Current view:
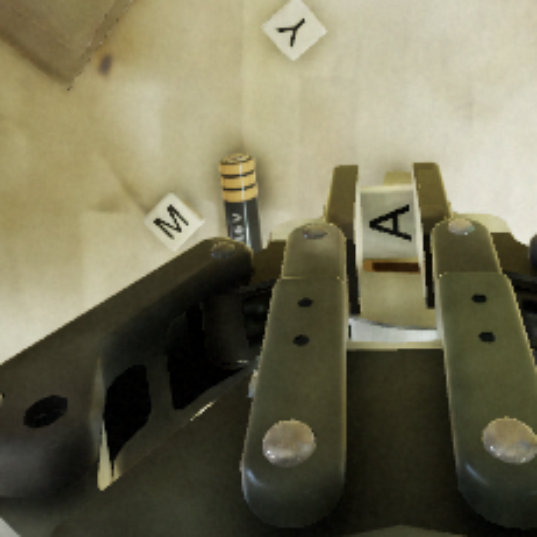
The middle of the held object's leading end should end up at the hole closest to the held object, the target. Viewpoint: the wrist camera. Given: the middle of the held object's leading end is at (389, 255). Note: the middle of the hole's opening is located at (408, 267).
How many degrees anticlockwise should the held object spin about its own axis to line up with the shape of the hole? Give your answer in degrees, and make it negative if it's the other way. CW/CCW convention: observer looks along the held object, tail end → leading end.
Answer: -1
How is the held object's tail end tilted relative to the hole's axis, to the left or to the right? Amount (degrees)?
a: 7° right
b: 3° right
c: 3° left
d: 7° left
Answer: c
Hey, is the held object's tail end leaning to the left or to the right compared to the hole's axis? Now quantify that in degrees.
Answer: 3° left
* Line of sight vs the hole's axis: 65°
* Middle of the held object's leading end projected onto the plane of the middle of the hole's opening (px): (389, 267)
